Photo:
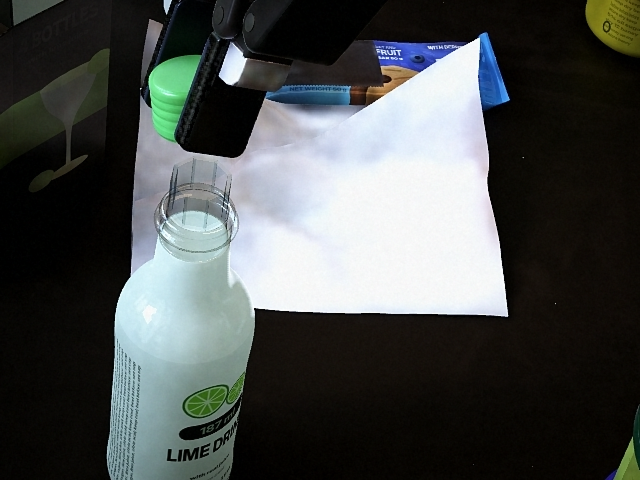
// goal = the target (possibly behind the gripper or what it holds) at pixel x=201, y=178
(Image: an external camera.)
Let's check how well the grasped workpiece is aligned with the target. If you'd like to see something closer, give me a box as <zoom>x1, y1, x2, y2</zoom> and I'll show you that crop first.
<zoom>70, 50, 270, 250</zoom>
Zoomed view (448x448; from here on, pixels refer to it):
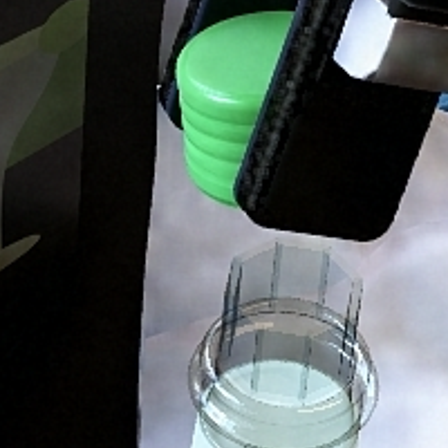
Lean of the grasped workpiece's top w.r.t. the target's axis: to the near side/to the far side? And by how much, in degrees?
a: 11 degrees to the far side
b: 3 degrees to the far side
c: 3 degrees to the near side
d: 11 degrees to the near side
a
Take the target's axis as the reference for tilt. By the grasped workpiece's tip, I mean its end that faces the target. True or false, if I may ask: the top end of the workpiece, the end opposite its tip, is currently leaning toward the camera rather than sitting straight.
False
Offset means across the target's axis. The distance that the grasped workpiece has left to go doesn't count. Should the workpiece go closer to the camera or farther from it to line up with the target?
Farther
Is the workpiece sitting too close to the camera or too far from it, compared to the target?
Too close
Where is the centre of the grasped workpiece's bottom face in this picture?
[280, 164]
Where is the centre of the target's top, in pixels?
[294, 286]
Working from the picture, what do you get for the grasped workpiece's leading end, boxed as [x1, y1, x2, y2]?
[187, 115, 372, 214]
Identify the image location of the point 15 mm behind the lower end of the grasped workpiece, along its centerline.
[270, 69]
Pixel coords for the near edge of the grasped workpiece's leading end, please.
[271, 214]
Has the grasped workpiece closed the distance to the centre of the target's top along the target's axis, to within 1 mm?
No
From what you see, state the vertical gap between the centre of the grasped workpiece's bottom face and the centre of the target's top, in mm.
27 mm
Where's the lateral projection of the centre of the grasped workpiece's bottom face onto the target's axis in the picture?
[310, 150]
